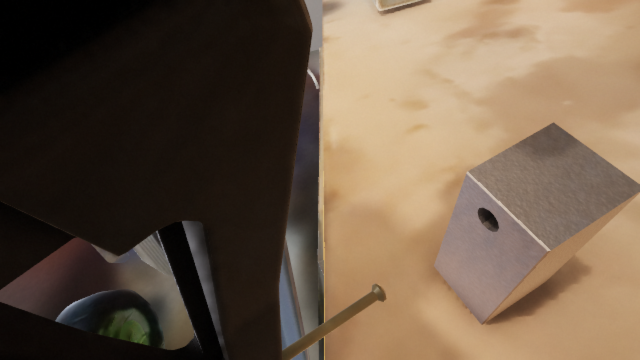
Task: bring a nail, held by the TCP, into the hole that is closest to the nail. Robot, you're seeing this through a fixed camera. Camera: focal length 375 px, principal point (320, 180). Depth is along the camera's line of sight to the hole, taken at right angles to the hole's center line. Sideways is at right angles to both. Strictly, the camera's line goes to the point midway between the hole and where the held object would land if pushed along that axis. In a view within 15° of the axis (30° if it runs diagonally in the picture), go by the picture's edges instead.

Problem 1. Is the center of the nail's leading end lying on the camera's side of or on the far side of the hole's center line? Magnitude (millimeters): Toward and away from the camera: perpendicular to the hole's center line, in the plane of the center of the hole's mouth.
far side, 2 mm

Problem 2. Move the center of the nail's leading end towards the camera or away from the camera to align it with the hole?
towards

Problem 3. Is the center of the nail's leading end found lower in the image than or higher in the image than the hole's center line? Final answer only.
lower

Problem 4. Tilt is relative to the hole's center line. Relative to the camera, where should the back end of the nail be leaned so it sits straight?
Away from the camera

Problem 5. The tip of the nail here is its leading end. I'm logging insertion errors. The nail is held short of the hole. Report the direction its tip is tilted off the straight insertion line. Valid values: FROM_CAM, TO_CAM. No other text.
FROM_CAM
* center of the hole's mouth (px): (487, 219)
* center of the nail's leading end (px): (381, 290)
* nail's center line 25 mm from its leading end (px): (295, 349)
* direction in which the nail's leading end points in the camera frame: [0.83, -0.40, 0.39]
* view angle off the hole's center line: 60 deg
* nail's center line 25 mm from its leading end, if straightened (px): (292, 346)
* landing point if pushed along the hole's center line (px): (487, 225)
